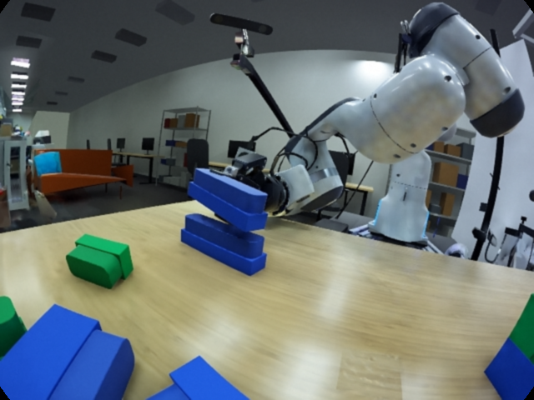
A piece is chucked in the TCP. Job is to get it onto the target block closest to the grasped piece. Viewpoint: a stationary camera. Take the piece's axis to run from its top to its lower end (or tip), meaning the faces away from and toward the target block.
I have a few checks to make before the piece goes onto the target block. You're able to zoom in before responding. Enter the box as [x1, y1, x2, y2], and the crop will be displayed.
[130, 110, 290, 270]
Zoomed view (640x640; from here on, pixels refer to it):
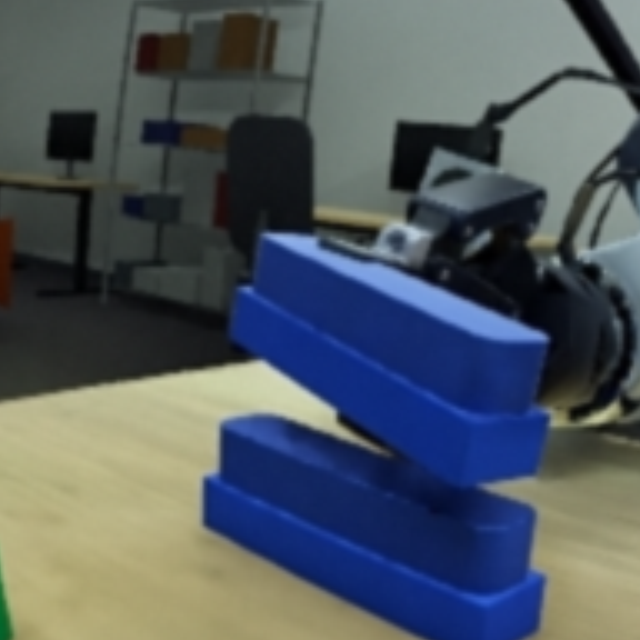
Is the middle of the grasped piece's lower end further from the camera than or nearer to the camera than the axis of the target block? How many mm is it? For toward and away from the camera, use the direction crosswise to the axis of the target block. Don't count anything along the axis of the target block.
Hard to tell from this view: probably between 2.0 mm nearer and 13.0 mm further. A closer look or another angle would help.
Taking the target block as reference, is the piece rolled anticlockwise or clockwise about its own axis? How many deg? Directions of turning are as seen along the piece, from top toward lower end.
clockwise, 9 degrees
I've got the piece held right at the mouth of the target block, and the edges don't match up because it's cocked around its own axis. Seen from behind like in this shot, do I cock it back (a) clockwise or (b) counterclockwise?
b
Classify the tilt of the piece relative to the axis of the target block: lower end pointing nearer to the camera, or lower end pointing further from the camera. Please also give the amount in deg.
further, 4 degrees
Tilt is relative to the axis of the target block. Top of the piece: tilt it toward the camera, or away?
Away
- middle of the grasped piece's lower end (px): (362, 399)
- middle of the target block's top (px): (361, 463)
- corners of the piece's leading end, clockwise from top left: (228, 337), (299, 337), (537, 475), (457, 489)
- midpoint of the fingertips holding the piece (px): (318, 313)
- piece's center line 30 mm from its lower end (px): (380, 308)
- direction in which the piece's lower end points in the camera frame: [-0.24, 0.94, 0.23]
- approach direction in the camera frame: [-0.13, 0.98, 0.18]
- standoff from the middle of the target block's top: 19.2 mm
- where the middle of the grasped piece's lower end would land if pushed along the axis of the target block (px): (358, 456)
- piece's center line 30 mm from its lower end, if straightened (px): (371, 305)
